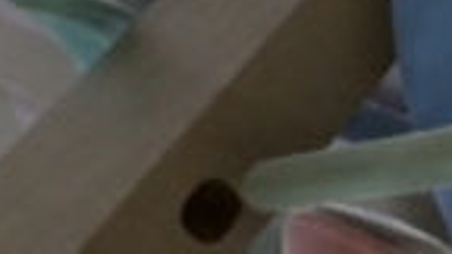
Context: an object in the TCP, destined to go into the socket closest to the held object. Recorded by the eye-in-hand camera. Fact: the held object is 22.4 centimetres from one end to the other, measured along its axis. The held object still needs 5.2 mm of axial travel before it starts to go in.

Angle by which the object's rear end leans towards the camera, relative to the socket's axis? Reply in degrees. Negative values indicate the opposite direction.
-3.5

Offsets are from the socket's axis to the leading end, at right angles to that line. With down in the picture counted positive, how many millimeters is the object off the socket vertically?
-2 mm

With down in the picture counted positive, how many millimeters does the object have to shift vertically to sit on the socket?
2 mm

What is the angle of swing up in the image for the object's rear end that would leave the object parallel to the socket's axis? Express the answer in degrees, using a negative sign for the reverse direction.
-3.7

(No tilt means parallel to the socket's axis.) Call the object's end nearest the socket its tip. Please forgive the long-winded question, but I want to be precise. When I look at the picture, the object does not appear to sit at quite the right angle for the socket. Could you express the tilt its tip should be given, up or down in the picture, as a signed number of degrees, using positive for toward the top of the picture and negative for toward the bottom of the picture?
+3.7°

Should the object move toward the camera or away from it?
toward
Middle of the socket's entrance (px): (211, 210)
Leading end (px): (257, 187)
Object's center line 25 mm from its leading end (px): (413, 163)
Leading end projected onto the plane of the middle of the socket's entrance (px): (230, 188)
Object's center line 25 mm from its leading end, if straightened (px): (400, 179)
